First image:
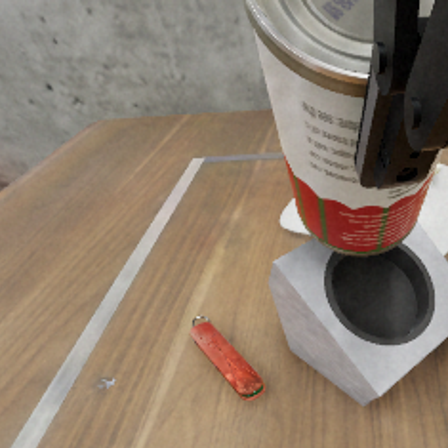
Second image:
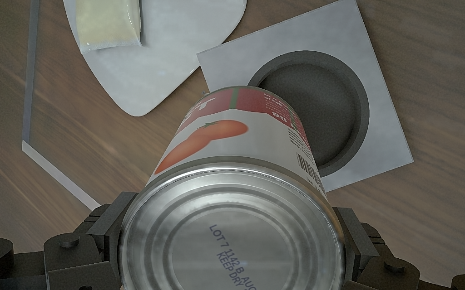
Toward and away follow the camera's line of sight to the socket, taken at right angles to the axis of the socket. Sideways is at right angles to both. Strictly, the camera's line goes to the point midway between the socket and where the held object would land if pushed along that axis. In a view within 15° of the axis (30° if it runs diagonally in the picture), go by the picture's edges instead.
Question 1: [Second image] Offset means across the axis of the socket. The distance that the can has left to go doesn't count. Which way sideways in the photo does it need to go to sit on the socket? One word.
right
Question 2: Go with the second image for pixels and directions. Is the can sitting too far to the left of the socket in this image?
Yes
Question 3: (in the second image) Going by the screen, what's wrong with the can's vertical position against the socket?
It's low
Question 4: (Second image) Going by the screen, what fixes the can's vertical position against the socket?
Bring it higher
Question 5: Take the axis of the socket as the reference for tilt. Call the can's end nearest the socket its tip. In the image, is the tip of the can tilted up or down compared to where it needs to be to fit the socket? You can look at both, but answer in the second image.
up
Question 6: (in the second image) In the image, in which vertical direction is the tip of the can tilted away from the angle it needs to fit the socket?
Up
